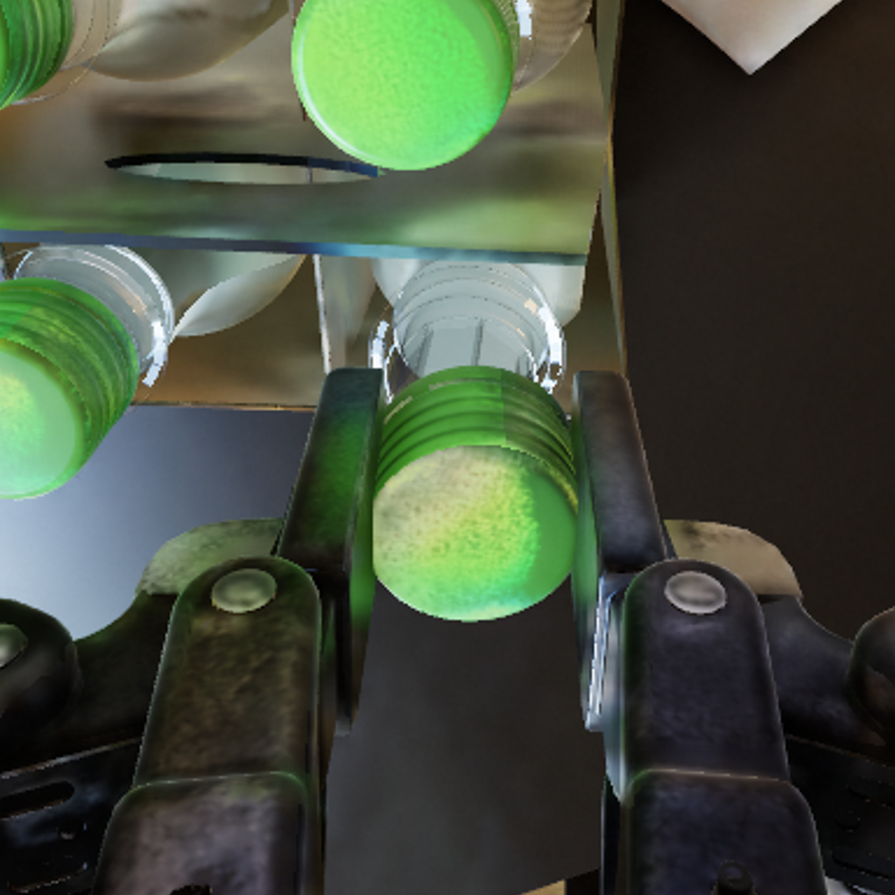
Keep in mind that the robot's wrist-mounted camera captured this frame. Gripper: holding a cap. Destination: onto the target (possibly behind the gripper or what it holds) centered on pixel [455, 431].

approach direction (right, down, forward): [0.00, -0.39, 0.92]
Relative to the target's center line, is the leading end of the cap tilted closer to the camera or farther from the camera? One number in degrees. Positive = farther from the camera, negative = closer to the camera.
-1
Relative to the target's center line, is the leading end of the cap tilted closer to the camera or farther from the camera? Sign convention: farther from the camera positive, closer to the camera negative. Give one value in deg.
-1
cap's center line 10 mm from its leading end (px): (474, 498)
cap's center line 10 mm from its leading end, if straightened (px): (466, 497)
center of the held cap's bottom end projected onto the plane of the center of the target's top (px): (475, 430)
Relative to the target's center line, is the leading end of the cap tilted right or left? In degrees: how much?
5° left
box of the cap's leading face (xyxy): [371, 363, 572, 532]
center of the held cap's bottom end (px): (473, 450)
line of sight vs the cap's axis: 35°
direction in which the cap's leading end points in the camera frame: [-0.09, -0.41, 0.91]
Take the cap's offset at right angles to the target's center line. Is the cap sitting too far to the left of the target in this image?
No
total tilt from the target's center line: 5°
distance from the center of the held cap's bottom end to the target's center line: 3 mm
